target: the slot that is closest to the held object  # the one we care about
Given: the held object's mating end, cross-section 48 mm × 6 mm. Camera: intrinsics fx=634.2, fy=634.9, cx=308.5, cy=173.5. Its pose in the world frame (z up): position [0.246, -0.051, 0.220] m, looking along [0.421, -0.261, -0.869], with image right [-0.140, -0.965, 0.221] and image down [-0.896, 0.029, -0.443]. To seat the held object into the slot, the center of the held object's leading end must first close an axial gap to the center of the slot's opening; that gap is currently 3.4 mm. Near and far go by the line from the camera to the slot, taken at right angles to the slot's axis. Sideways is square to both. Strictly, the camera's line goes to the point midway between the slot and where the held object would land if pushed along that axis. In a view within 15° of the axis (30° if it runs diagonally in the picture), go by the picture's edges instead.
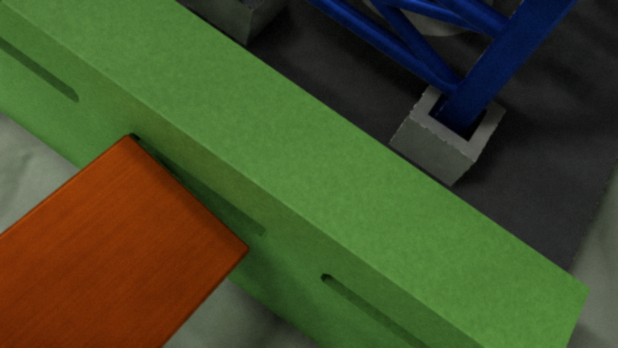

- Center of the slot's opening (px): [197, 185]
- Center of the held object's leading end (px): [189, 192]
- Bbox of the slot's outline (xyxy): [129, 133, 268, 237]
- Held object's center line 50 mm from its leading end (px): [47, 324]
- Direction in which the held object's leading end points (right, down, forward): [0.58, -0.62, 0.54]
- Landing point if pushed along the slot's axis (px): [196, 184]
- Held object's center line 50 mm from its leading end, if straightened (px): [59, 336]

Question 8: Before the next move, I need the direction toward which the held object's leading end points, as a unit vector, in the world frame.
[0.70, -0.71, -0.07]

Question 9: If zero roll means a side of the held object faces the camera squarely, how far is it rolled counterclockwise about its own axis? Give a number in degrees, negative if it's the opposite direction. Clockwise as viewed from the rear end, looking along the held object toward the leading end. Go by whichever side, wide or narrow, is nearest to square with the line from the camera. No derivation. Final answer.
7

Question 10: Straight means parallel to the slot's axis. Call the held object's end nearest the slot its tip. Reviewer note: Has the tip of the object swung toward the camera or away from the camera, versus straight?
The tip has swung 3° away from the camera.

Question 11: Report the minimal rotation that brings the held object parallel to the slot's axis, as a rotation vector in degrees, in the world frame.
[-3, -3, 4]

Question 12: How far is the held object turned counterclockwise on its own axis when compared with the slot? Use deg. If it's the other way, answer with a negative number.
-9

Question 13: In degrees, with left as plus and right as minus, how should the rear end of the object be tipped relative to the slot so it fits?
-5°

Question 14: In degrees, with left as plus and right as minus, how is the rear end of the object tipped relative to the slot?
+5°

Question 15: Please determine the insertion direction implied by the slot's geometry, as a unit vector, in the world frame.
[0.74, -0.67, 0.00]
